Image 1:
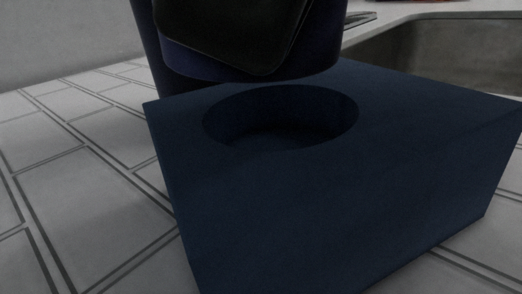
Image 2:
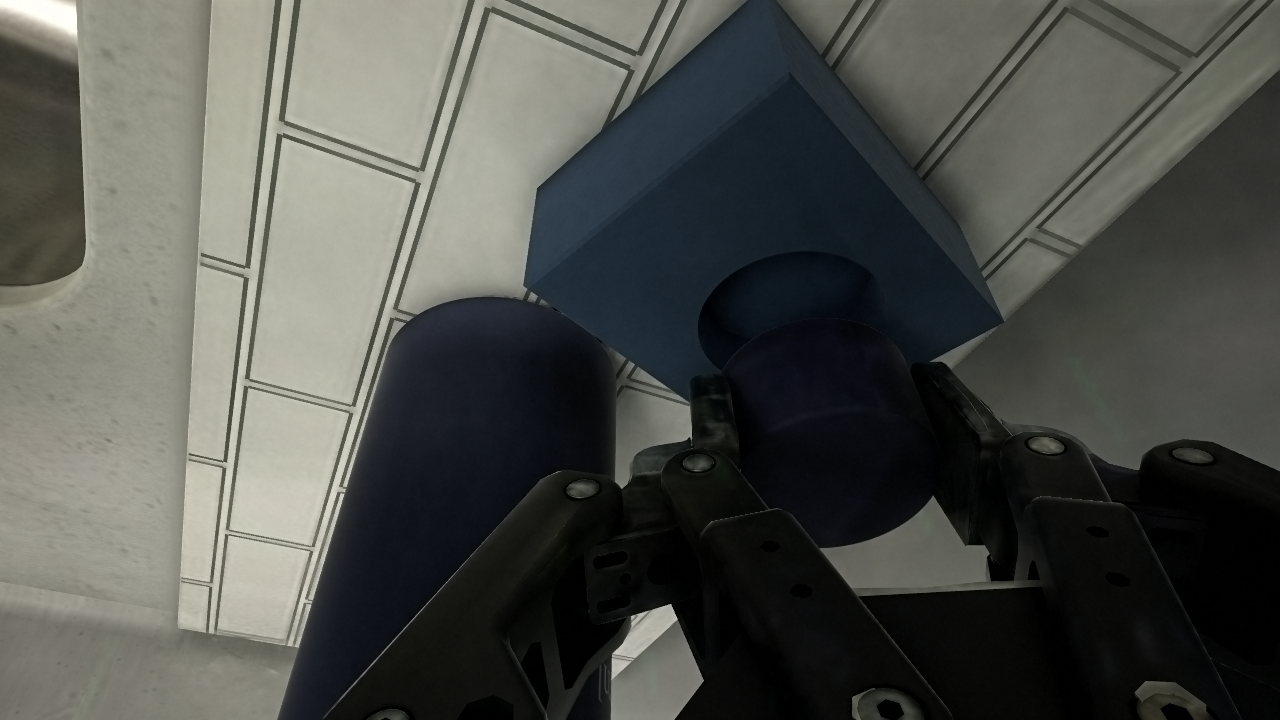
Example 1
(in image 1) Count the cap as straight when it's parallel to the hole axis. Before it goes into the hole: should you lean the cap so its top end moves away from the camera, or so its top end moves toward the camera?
away
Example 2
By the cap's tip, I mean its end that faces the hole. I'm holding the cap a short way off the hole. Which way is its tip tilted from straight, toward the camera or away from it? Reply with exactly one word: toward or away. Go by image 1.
away
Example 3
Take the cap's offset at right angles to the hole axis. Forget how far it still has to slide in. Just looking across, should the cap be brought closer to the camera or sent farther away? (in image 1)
farther away
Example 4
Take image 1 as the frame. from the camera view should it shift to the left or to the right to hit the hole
to the right
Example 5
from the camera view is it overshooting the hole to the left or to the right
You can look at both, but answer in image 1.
to the left
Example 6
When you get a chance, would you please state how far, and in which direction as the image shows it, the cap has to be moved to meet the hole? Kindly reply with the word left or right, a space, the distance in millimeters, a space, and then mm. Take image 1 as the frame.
right 5.6 mm
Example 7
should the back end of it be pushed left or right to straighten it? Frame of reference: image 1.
left
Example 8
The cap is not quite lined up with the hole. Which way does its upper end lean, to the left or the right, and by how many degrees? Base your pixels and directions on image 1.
To the right, 5°
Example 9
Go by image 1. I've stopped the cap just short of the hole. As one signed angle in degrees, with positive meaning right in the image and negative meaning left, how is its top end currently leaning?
5°
